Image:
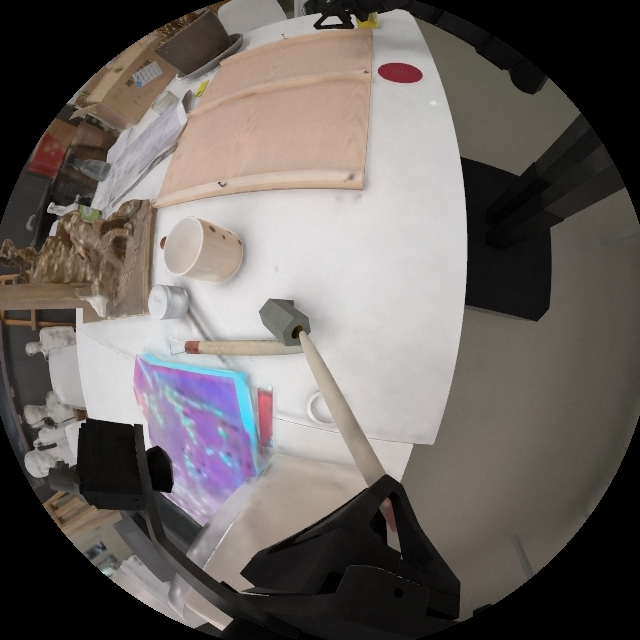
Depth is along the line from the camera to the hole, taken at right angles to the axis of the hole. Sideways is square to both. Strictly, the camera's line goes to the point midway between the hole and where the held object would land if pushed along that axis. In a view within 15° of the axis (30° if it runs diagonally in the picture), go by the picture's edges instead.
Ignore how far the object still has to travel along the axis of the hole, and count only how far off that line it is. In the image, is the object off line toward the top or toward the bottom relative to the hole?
Toward the top
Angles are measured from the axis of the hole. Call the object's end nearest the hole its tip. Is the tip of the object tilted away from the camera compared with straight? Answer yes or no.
yes
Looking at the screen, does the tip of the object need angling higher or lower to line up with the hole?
Lower
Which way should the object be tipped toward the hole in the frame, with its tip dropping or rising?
dropping
